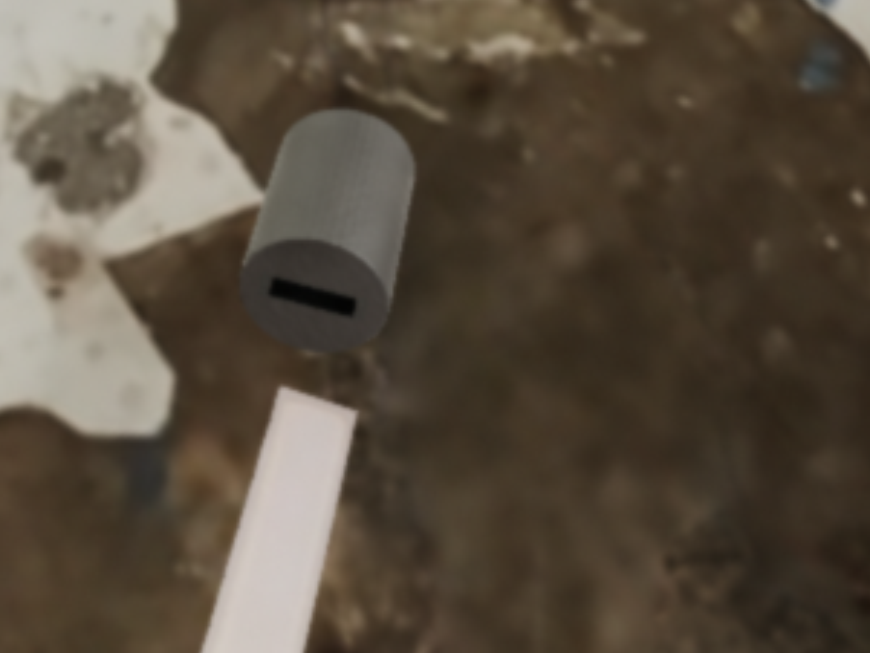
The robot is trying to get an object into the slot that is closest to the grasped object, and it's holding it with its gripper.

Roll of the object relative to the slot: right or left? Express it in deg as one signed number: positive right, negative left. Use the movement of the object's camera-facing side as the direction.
+3.7

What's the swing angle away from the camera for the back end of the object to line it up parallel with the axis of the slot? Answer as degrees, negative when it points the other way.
+3.7

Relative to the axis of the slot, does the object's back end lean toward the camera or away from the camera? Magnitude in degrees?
Toward, 3.7°
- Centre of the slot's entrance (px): (312, 297)
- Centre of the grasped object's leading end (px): (317, 403)
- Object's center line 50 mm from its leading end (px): (267, 595)
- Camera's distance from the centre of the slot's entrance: 32.0 cm
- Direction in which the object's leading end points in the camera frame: [0.28, -0.50, 0.82]
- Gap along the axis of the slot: 28.3 mm
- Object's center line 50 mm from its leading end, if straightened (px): (269, 609)
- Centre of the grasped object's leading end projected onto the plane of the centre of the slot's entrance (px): (338, 309)
